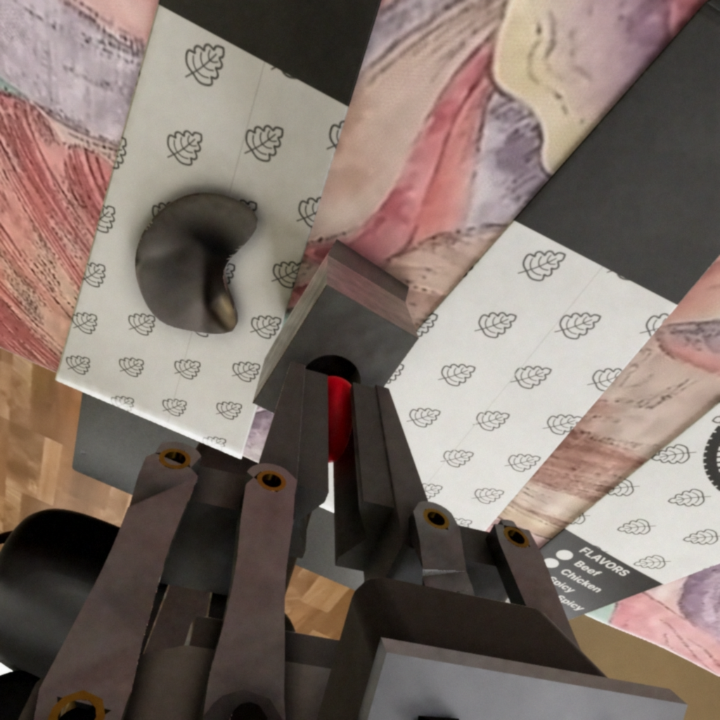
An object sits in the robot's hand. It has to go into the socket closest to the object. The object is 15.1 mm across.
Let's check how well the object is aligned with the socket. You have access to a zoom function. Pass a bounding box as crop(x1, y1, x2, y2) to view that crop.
crop(240, 310, 410, 480)
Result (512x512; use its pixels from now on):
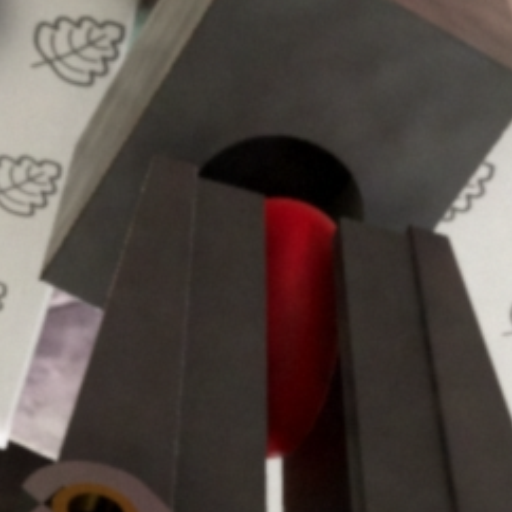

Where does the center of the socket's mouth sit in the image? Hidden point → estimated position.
(274, 216)

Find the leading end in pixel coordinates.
(277, 253)

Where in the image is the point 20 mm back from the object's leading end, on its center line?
(273, 367)

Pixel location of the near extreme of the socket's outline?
(275, 134)

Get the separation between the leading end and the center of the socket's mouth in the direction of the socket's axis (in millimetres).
10.0 mm

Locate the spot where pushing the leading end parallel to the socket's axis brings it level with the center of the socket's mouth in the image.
(277, 212)

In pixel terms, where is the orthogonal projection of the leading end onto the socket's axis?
(274, 258)

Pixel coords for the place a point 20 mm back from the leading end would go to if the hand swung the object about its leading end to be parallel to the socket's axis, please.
(277, 349)

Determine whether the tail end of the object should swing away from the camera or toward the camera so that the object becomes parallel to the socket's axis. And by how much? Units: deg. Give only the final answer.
toward, 7°

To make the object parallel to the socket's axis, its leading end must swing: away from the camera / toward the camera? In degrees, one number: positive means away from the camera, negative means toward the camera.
7

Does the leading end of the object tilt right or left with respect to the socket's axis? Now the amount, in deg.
right, 1°
